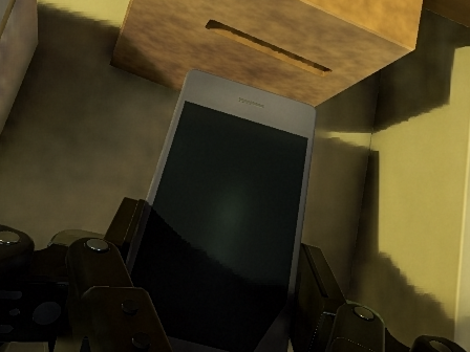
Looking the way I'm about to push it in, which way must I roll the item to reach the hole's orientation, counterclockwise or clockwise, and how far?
Clockwise, 8°.
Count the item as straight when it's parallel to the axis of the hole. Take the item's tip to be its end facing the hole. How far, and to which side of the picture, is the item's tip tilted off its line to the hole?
3° to the left
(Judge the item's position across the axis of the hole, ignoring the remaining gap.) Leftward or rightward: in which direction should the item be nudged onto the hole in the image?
Rightward
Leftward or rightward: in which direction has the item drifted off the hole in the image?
Leftward
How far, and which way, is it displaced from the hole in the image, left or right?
2 mm left
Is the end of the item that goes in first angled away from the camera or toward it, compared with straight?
away
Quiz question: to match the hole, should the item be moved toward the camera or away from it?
Toward it
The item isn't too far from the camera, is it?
Yes, it is.
